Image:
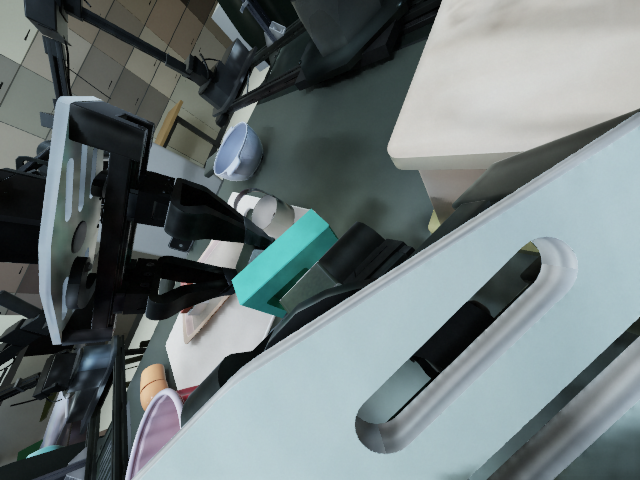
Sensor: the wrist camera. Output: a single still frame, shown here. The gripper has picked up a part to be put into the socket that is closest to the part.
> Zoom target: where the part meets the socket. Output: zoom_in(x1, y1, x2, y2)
zoom_in(230, 160, 400, 330)
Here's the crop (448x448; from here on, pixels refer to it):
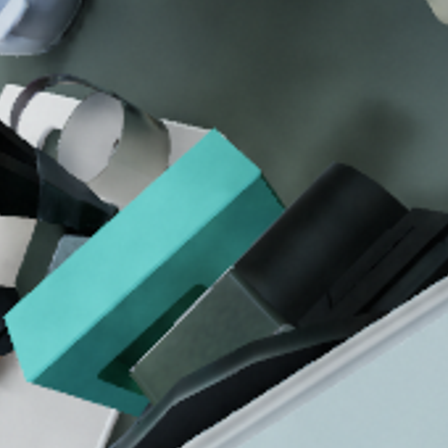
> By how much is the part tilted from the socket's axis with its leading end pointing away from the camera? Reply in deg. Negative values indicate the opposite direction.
-13
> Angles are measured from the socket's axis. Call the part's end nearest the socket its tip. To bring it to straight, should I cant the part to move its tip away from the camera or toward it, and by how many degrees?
Tip away from the camera, 13°
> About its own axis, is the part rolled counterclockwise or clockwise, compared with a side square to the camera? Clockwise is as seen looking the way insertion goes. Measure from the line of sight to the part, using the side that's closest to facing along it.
Counterclockwise
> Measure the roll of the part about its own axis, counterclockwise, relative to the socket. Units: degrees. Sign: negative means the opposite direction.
+3
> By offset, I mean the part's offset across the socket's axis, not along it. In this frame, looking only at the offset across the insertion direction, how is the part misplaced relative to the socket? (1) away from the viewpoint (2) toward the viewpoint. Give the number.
2
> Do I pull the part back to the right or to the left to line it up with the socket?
left
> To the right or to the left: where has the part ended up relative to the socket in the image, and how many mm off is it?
To the right, 9 mm
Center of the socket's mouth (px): (181, 349)
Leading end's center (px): (203, 323)
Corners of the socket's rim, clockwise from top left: (93, 377), (198, 281), (254, 326), (167, 405)
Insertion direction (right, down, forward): [-0.53, -0.56, 0.64]
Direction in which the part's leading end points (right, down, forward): [-0.65, -0.62, 0.43]
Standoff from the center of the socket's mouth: 8 mm
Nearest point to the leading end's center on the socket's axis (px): (194, 369)
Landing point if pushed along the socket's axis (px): (189, 302)
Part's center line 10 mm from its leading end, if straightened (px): (221, 349)
